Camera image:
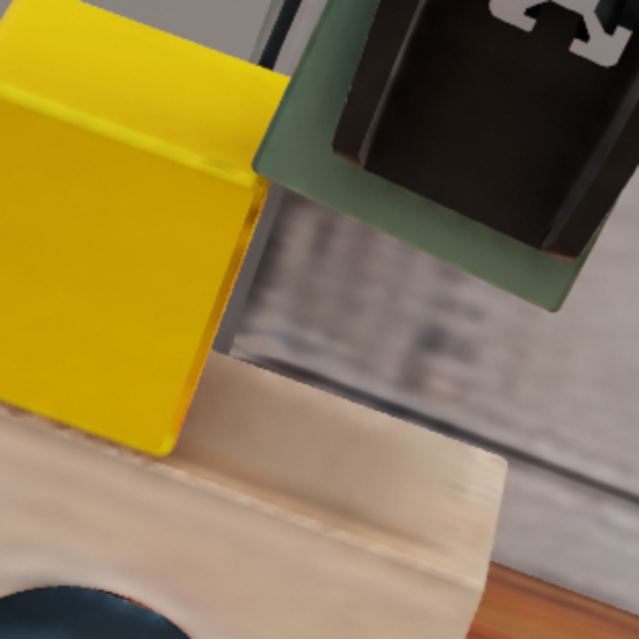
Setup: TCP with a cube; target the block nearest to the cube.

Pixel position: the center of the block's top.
[344, 460]
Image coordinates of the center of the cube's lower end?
[435, 166]
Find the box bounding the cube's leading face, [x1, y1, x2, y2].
[246, 22, 611, 318]
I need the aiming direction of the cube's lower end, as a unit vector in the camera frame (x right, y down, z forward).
[-0.39, 0.76, 0.53]
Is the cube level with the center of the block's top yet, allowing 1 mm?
No
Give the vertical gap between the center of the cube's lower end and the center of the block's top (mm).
31.4
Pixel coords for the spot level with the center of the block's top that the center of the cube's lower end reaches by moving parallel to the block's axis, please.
[320, 462]
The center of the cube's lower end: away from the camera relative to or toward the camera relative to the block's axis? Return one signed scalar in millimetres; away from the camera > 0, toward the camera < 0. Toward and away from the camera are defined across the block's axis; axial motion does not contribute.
-2.5
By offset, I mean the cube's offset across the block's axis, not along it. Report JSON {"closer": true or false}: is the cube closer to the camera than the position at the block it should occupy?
{"closer": true}
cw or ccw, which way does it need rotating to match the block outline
ccw
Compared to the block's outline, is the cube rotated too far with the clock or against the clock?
with
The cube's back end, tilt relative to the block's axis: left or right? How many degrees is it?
4° right
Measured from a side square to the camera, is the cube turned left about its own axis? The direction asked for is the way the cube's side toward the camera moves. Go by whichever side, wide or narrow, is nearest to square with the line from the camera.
No
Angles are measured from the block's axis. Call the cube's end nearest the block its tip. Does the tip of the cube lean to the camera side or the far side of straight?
It leans to the far side, by 13°.
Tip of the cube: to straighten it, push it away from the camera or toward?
Toward
